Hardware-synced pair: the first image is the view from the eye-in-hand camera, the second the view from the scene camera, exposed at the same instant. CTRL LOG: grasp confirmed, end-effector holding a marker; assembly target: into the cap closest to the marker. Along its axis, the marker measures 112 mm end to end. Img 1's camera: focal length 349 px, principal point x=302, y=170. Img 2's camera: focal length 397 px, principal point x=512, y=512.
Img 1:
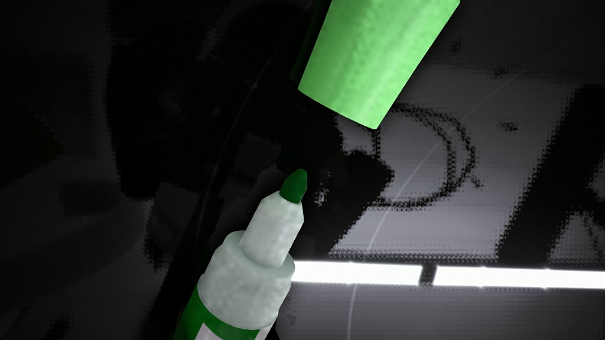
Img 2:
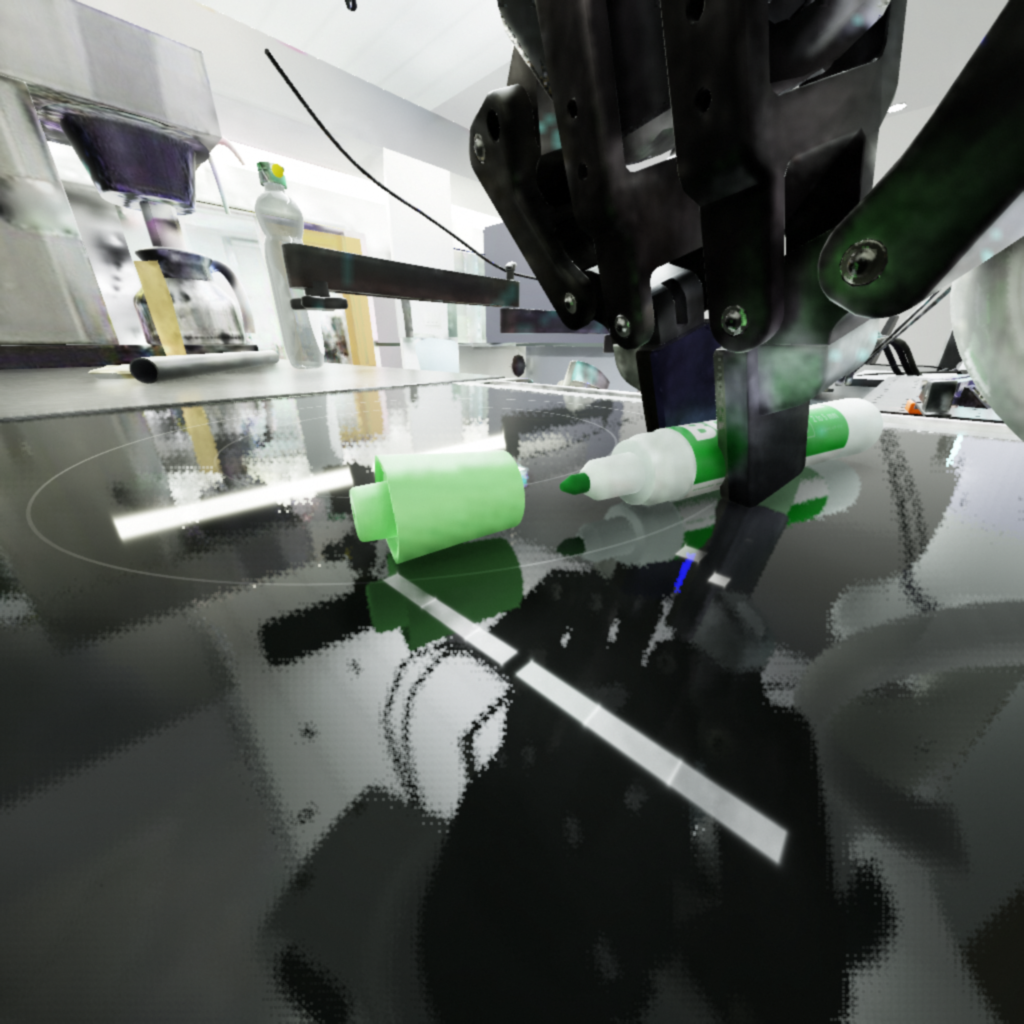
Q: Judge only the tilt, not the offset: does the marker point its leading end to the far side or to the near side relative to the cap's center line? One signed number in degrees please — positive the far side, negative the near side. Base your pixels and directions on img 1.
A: 1

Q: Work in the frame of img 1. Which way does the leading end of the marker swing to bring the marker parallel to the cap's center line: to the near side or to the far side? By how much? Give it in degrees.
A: Near side, 1°

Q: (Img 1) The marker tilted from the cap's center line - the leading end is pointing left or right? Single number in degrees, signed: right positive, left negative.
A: 0

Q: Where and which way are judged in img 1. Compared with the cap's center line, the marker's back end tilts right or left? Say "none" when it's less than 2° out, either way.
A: none

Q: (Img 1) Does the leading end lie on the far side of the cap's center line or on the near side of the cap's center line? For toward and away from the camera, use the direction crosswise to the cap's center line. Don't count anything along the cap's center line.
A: Far side
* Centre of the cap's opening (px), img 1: x=336, y=108
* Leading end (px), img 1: x=303, y=170
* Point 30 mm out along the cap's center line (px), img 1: x=264, y=247
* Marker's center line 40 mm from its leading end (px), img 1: x=221, y=331
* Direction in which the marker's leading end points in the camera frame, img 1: [0.44, -0.87, -0.24]
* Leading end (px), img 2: x=561, y=487
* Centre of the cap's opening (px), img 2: x=506, y=489
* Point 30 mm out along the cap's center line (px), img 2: x=624, y=468
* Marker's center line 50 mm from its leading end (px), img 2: x=720, y=453
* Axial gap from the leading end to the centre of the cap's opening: 13.1 mm
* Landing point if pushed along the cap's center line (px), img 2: x=506, y=497
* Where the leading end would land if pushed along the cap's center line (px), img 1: x=336, y=107

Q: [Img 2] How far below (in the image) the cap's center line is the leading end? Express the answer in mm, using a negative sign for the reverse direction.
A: 1.6

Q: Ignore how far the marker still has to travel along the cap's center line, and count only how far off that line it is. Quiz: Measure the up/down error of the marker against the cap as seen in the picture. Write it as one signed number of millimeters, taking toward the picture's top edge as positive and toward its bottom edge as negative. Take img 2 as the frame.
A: -1.6 mm
